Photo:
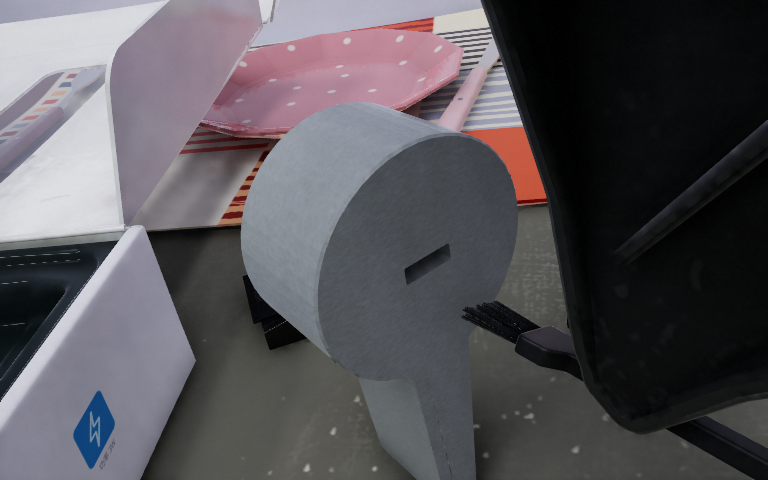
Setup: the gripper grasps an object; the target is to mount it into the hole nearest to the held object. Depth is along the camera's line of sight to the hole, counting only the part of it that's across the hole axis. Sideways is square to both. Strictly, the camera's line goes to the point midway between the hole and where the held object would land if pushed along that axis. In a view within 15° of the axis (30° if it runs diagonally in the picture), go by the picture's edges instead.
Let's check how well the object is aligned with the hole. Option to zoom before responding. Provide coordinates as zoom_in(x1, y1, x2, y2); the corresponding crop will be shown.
zoom_in(340, 130, 600, 390)
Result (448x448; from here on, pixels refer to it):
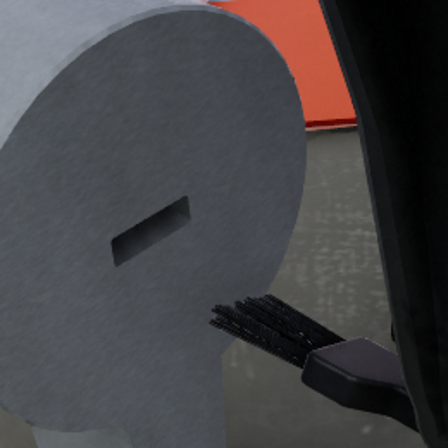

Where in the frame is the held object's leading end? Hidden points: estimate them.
(236, 305)

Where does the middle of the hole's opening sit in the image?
(151, 230)

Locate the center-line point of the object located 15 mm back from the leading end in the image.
(346, 366)

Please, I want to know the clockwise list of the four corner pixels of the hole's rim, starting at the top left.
(110, 240), (187, 193), (191, 221), (115, 268)

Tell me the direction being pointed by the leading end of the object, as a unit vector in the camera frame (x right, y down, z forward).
[-0.70, -0.37, 0.61]

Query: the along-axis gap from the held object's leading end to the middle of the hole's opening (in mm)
16.6

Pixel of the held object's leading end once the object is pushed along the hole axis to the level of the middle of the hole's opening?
(143, 250)

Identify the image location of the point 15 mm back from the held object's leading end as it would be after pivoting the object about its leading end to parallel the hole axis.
(336, 365)

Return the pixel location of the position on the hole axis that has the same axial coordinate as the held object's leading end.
(246, 284)

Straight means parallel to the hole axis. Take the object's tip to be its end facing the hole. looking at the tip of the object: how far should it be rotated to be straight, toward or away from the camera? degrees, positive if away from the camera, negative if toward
+8°

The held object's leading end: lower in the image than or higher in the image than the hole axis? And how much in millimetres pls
2.6 mm lower

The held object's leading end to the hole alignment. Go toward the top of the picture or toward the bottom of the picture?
Up

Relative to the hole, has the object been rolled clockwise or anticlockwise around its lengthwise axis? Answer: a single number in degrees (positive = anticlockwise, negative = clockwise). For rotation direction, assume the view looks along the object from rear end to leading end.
-28

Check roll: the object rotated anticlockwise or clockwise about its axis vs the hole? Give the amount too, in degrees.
28° clockwise
